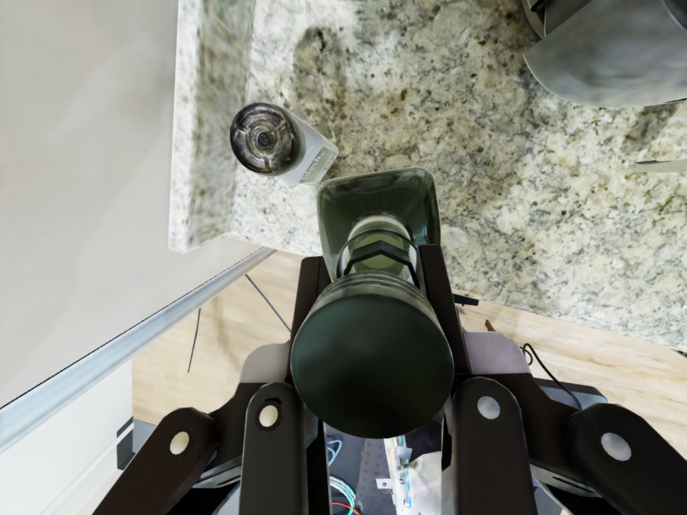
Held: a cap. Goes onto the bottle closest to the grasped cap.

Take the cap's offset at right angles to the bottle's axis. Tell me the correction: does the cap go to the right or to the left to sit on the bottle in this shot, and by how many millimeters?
To the right, 2 millimeters
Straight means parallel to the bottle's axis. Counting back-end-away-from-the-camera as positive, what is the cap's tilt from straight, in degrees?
-3 degrees
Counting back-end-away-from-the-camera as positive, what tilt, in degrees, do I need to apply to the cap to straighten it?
3 degrees
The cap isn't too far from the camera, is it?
Yes, it is.
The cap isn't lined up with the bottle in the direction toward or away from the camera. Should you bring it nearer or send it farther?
Nearer
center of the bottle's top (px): [378, 290]
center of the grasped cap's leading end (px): [371, 330]
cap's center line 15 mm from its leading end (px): [369, 366]
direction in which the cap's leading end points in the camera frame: [0.12, -0.23, 0.97]
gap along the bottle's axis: 20 mm
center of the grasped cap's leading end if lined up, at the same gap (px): [379, 320]
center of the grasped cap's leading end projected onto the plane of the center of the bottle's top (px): [373, 297]
